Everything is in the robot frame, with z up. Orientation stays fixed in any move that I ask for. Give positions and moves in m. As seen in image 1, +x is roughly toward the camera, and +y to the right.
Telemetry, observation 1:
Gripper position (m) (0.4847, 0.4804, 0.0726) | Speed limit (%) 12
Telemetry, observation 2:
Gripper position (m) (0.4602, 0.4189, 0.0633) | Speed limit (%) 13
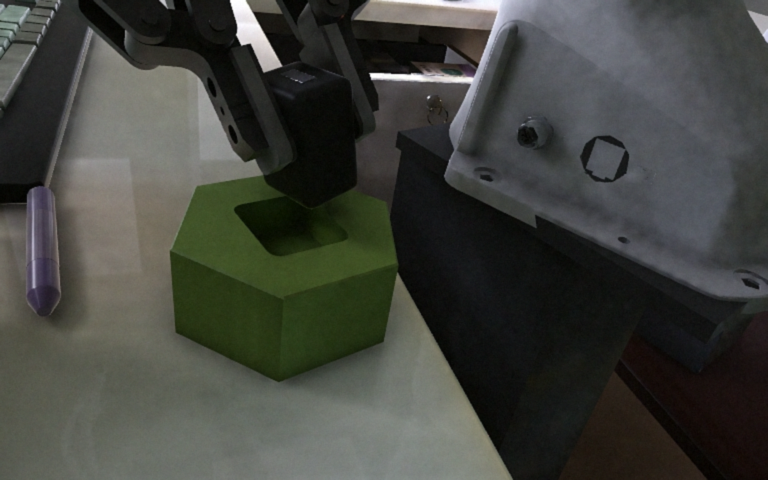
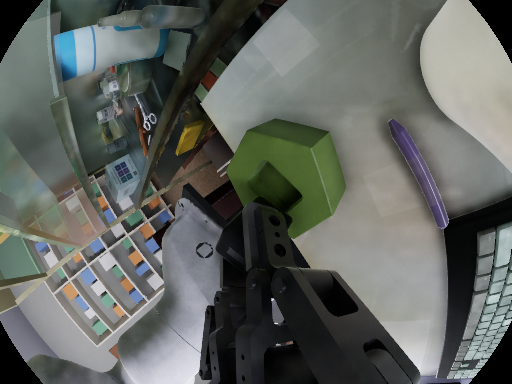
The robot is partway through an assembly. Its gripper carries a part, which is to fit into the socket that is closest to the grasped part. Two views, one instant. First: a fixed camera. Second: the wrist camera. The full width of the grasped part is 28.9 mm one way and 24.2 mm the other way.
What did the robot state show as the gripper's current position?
(0.4602, 0.4189, 0.0633)
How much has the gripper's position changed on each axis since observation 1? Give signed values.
(-0.0245, -0.0615, -0.0093)
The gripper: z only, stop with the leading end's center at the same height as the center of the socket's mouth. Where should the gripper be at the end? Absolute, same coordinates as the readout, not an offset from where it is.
(0.4602, 0.4189, 0.0576)
